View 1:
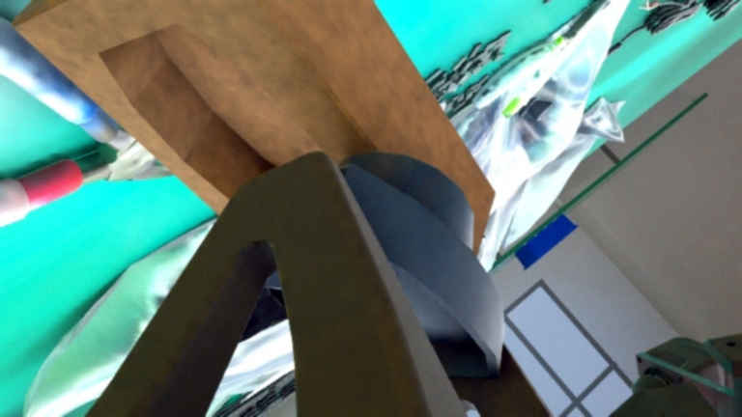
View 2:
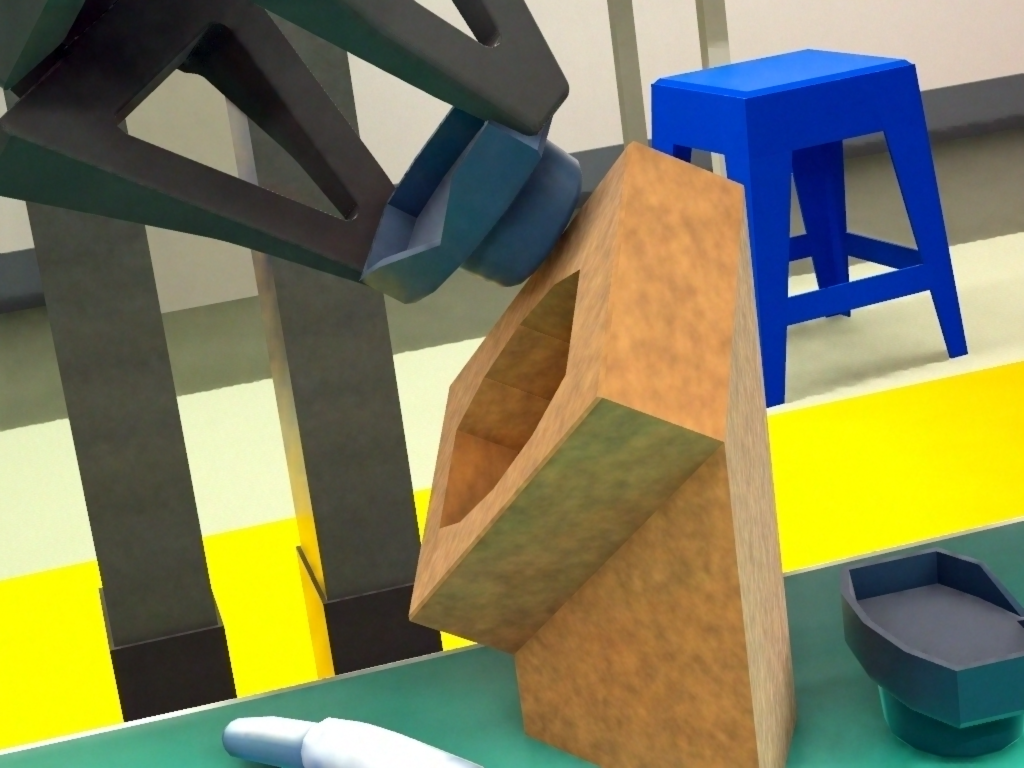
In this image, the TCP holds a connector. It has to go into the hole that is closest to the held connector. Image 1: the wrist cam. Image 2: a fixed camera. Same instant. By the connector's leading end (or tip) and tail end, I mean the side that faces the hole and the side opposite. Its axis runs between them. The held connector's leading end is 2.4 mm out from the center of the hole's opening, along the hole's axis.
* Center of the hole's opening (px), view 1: (242, 151)
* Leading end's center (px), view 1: (403, 195)
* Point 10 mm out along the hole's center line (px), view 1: (219, 192)
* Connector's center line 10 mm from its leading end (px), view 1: (391, 245)
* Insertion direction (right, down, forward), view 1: [0.33, -0.79, 0.51]
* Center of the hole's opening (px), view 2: (506, 404)
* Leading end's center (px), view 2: (546, 228)
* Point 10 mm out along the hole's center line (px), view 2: (454, 385)
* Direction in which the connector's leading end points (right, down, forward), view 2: [0.86, 0.44, 0.27]
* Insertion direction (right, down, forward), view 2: [0.91, 0.33, 0.25]
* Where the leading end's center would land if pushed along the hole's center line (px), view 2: (558, 233)
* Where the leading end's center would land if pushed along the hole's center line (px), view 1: (407, 185)
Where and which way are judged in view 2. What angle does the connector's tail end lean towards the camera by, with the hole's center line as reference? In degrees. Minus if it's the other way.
1
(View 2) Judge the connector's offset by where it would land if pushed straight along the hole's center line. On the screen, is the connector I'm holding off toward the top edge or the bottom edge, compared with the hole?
top
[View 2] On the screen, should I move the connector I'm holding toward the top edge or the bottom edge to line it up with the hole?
bottom
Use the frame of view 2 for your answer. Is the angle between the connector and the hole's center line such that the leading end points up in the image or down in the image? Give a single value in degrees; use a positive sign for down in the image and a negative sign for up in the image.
7
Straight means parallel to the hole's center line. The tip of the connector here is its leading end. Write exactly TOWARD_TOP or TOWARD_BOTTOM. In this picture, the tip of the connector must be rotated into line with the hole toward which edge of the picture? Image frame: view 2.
TOWARD_TOP
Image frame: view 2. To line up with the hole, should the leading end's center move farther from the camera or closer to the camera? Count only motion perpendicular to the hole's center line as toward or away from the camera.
Closer
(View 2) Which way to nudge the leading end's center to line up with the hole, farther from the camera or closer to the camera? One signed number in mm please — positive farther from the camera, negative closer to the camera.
-7.9
